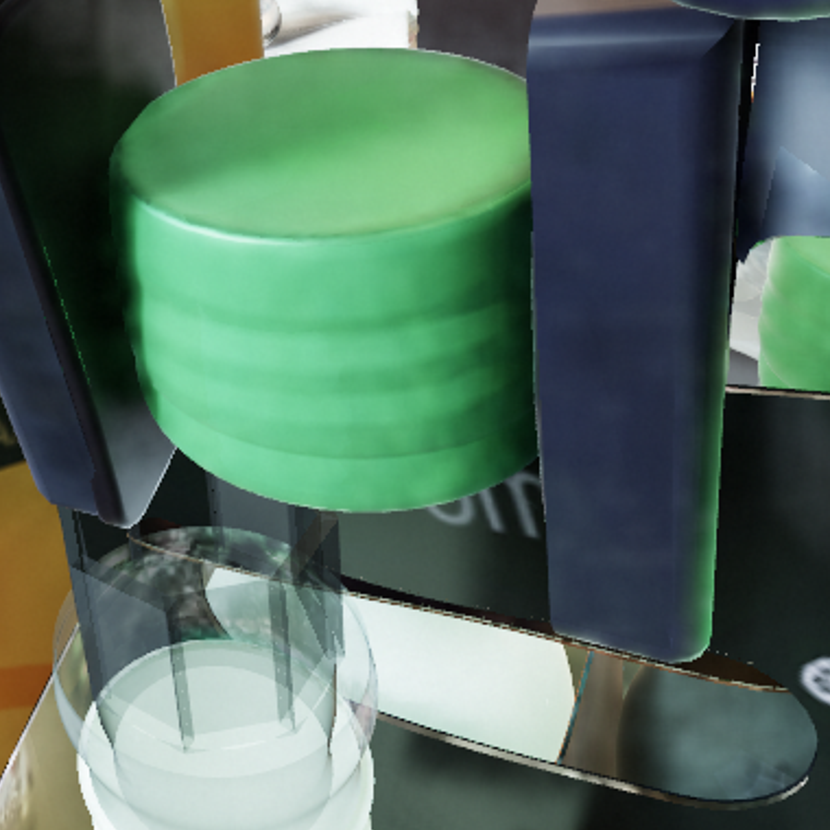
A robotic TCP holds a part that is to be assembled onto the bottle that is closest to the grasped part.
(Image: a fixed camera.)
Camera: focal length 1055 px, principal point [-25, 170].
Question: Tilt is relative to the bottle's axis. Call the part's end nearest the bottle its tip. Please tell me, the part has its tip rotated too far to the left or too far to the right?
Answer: Too far to the right.
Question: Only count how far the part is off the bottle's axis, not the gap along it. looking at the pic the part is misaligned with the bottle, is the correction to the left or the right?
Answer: to the left
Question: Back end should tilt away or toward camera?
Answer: away
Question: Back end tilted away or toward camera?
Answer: toward
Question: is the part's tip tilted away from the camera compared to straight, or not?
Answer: yes
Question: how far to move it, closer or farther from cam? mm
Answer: farther, 5.3 mm
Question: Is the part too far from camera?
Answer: No
